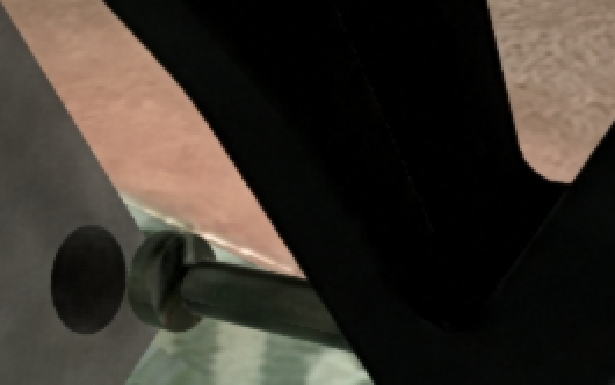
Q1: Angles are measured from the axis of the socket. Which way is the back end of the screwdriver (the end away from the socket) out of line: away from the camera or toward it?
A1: Toward it
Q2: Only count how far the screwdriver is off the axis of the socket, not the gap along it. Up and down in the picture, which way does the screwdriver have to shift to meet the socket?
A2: Down
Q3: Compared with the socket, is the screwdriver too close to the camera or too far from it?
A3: Too far
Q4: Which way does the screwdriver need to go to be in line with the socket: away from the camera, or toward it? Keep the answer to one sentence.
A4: It needs to go toward the camera.
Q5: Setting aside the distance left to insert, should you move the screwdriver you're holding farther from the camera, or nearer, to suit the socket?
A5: Nearer
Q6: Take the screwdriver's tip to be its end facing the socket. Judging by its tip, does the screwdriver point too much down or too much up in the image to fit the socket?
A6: up
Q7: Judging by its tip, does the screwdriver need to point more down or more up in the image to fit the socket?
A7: down
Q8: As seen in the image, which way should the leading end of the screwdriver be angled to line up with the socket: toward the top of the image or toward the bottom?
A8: bottom
